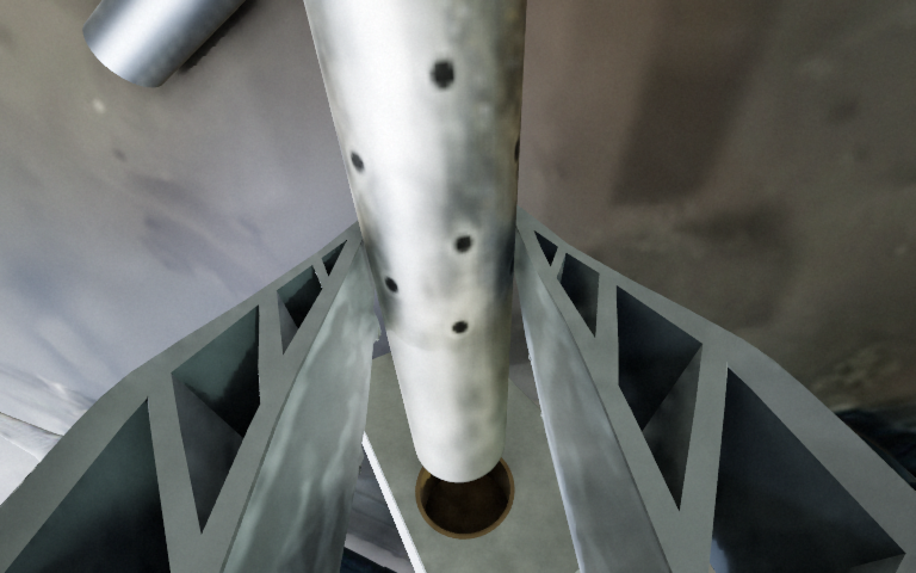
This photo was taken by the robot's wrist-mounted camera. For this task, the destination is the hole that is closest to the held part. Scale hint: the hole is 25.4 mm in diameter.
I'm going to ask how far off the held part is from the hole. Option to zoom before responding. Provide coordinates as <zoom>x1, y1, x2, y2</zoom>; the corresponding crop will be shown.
<zoom>140, 23, 690, 573</zoom>
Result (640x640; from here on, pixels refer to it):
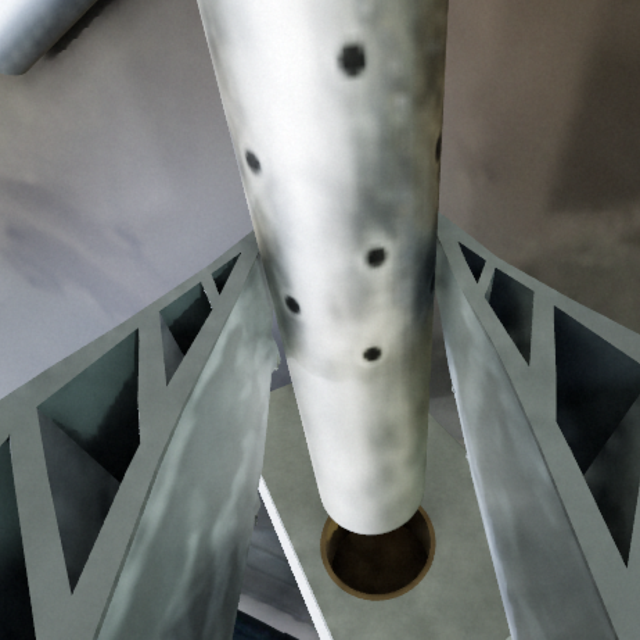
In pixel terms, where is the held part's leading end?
[372, 481]
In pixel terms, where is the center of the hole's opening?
[377, 538]
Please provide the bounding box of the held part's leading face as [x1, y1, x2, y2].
[320, 435, 425, 535]
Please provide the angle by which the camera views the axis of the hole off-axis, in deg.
31
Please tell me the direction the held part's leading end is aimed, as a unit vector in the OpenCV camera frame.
[0.05, 0.77, 0.64]
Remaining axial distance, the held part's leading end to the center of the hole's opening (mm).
21 mm
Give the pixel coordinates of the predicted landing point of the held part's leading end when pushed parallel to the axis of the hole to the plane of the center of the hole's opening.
[377, 537]
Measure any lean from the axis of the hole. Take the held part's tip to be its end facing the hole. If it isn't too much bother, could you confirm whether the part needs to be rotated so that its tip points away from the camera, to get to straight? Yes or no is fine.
No
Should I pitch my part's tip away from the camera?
No.
